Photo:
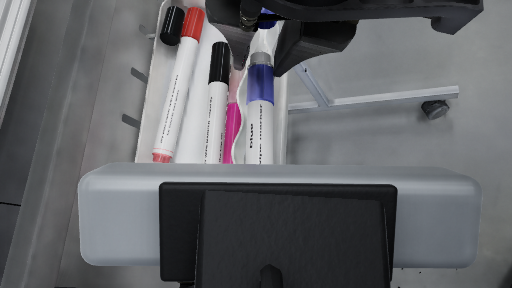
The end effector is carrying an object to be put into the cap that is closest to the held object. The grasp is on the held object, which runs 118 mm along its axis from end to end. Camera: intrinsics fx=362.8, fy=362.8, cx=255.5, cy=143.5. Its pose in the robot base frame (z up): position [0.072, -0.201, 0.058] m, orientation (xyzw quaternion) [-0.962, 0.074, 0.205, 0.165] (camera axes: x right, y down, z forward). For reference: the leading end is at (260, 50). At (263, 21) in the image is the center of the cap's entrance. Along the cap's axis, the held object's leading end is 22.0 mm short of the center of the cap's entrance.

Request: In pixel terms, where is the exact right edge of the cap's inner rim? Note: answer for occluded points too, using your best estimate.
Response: (274, 22)
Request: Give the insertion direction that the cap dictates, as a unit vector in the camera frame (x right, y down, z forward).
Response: [0.10, -0.90, 0.42]
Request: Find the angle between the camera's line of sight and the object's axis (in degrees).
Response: 58°
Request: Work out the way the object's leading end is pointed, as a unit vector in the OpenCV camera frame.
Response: [0.02, -0.95, 0.30]
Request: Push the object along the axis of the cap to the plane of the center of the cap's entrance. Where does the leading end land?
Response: (263, 24)
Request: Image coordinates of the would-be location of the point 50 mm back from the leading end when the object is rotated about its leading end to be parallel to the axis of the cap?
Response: (252, 117)
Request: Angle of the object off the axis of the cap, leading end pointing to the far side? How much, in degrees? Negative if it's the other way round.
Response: -7
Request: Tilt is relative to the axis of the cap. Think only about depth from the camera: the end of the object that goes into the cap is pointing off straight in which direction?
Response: Toward the camera
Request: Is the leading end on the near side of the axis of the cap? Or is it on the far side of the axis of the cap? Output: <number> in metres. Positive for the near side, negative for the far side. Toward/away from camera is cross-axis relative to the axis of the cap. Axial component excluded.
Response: -0.003
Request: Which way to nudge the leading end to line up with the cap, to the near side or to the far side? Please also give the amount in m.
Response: near side, 0.003 m
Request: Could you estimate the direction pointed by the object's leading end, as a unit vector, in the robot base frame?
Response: [0.10, 0.99, 0.00]
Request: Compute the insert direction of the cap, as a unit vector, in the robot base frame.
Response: [0.12, 0.98, -0.14]
